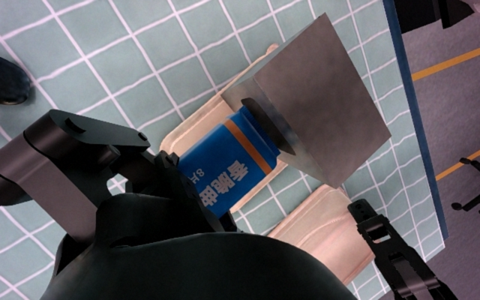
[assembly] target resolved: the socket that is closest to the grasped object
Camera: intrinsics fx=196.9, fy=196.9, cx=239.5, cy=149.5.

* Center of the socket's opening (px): (267, 127)
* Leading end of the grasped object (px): (263, 130)
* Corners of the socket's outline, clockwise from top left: (238, 100), (253, 96), (299, 158), (277, 148)
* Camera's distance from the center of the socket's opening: 15.9 cm
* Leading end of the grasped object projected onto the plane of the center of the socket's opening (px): (266, 127)

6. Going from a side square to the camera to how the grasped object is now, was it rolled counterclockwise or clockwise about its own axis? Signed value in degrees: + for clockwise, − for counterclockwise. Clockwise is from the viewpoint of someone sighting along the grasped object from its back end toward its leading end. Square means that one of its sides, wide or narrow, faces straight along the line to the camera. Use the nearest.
+16

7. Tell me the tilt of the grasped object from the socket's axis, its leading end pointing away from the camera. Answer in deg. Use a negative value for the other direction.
0

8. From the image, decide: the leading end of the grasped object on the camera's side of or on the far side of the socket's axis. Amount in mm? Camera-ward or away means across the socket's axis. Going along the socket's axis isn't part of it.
Can't tell exactly from this view: somewhere between 2 mm to the camera's side and 12 mm to the far side. I'd look again from closer, or from another side.

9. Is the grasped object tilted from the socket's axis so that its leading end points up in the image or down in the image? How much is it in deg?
1 degree down
